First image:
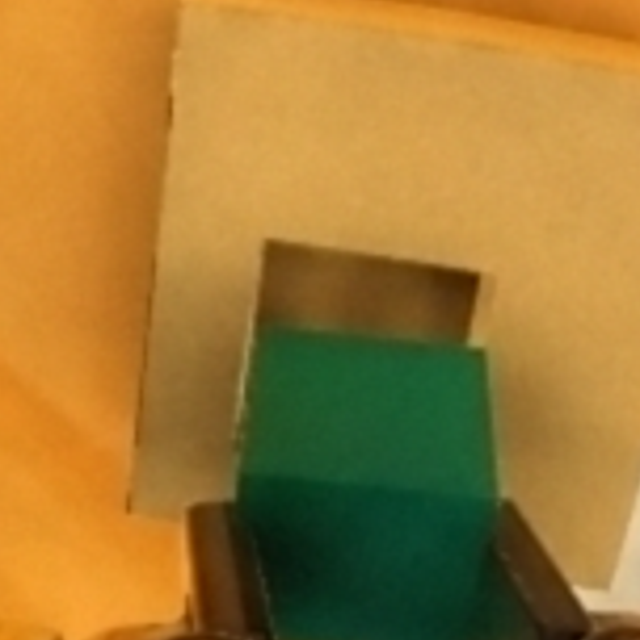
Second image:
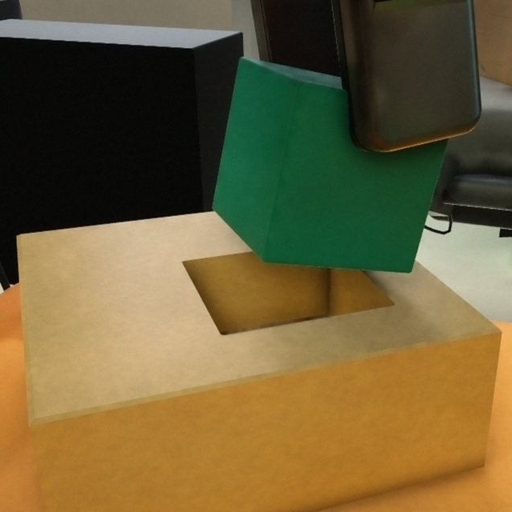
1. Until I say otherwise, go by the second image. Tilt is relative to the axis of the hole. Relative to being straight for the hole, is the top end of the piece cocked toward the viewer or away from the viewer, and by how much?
Away from the viewer, 6.5°

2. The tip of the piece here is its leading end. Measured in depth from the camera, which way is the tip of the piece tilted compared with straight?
Toward the camera

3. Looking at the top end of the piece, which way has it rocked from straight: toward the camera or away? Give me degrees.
Away from the camera, 6.5°

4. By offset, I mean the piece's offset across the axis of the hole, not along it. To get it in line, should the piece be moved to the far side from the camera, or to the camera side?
To the camera side, 2.5 mm.

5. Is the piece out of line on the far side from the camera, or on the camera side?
On the far side from the camera, 2.5 mm.

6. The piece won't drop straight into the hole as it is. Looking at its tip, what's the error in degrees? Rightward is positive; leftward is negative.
-12.4°

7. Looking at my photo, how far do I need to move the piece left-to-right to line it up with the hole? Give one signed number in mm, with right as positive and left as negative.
-4.8 mm

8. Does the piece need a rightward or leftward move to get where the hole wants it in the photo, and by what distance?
Leftward, 4.8 mm
